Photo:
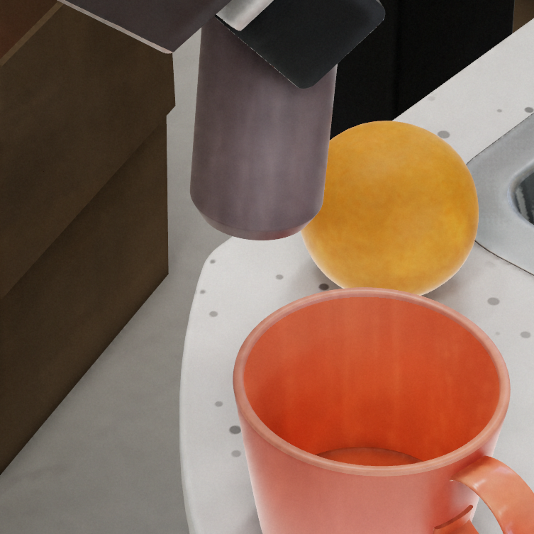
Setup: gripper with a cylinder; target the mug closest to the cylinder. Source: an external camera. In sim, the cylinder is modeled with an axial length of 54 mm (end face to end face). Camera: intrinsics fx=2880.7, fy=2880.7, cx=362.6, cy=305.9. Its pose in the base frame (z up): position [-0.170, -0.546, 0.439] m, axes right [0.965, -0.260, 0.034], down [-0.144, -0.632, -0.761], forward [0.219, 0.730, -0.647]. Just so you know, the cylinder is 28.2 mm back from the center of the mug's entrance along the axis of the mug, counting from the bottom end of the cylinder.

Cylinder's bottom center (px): [255, 210]
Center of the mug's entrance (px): [372, 377]
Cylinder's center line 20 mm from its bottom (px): [262, 127]
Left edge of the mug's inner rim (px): [242, 374]
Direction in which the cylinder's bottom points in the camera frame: [-0.10, 0.82, 0.56]
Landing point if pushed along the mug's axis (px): [253, 314]
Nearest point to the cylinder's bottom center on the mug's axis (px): [377, 273]
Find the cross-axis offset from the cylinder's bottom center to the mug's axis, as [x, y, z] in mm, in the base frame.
[19.3, -25.2, 0.0]
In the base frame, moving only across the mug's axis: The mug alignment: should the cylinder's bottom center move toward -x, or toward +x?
+x
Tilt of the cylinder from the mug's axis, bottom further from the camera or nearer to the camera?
Nearer
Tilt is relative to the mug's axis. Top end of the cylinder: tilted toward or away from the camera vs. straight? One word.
away
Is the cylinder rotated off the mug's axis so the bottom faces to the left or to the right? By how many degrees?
3.5° left
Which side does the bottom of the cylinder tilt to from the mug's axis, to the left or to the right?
Left
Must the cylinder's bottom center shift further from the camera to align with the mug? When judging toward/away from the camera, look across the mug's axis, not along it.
No
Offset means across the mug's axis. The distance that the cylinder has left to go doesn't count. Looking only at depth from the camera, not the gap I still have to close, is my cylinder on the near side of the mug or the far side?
It's on the far side.
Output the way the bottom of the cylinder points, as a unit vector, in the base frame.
[-0.09, -0.09, -0.99]
